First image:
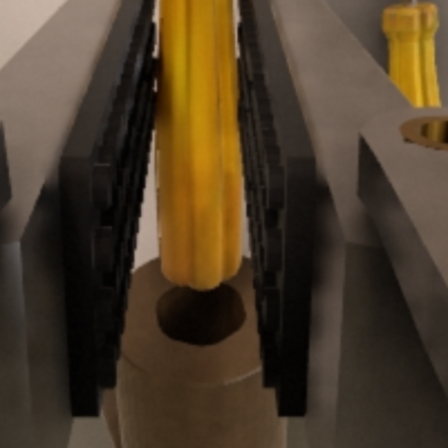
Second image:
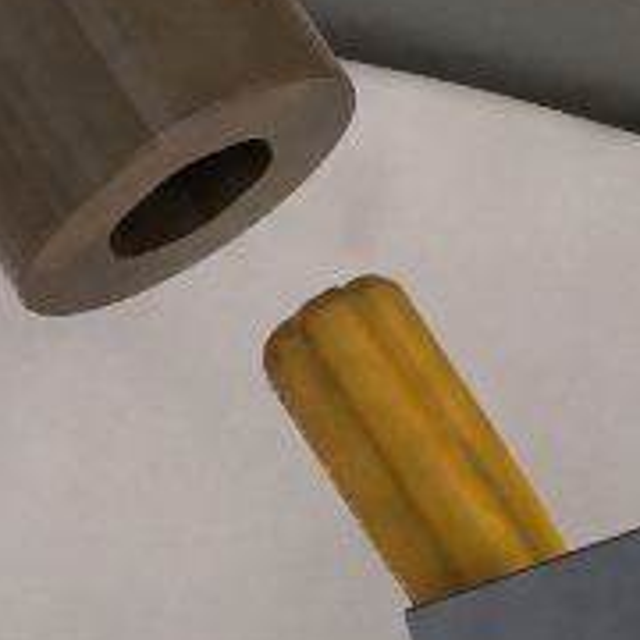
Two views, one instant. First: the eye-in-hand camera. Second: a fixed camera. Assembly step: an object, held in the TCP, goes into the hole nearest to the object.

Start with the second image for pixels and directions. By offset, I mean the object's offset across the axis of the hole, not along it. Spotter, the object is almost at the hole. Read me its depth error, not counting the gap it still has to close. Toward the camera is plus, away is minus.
+1 mm
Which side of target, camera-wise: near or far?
Near.
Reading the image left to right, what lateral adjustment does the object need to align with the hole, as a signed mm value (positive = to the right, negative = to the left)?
-3 mm
